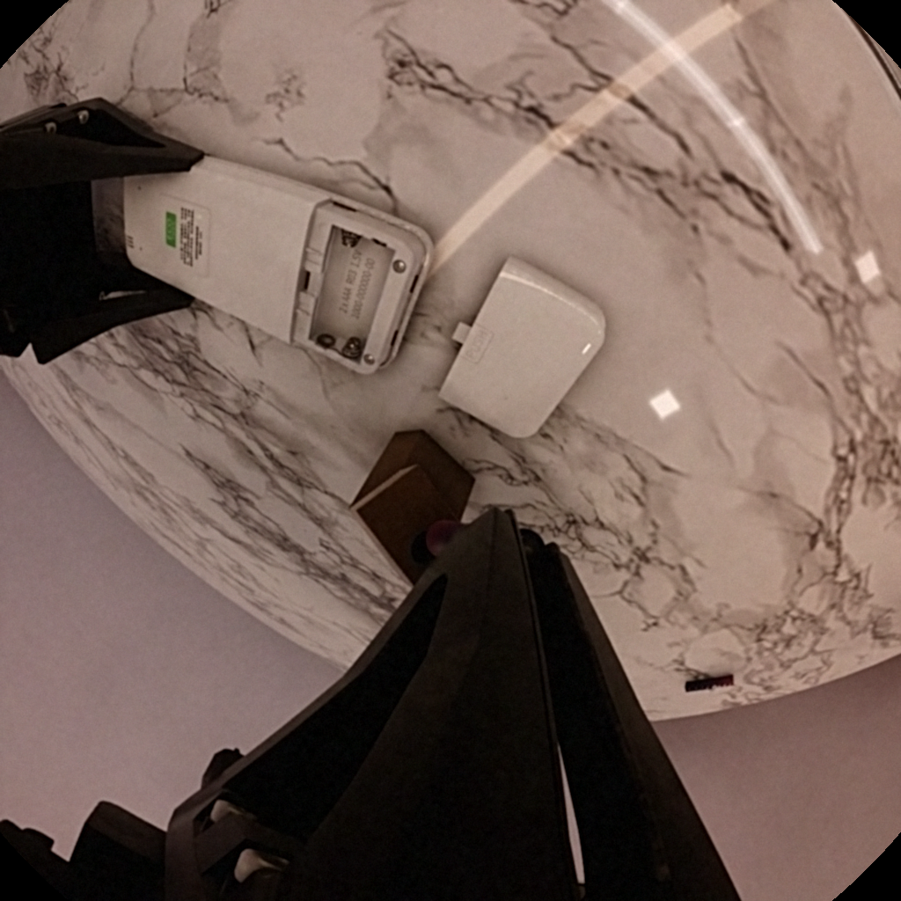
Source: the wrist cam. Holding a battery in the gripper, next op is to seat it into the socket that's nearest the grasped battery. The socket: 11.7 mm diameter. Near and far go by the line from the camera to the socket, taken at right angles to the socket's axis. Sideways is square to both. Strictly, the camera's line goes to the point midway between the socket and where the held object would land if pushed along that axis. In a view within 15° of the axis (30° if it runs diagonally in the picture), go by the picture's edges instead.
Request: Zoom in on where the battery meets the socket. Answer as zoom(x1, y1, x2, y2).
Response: zoom(380, 480, 490, 590)
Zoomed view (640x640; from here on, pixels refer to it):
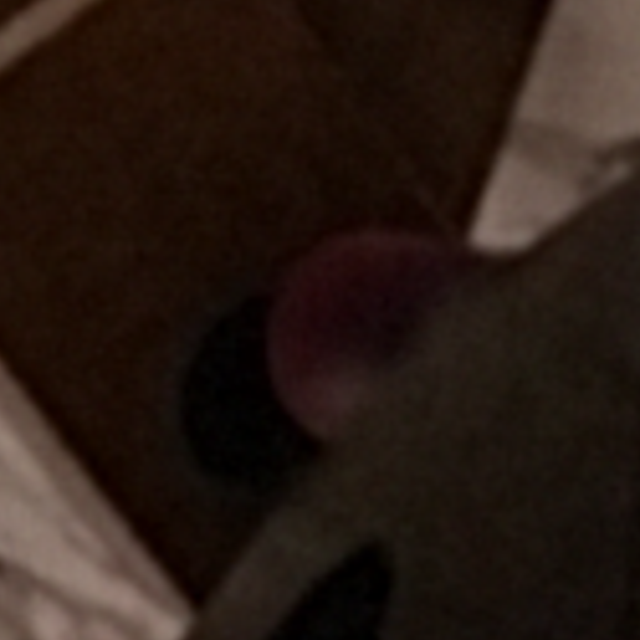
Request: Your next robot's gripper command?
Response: Shift the battery 4.1 mm toward the bottom of the picture and 2.8 mm to the far side. Then push it straight in.
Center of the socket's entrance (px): (288, 402)
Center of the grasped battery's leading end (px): (363, 339)
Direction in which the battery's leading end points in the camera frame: [-0.35, 0.12, 0.93]
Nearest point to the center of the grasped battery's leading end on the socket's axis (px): (391, 439)
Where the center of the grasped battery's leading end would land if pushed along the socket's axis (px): (263, 315)
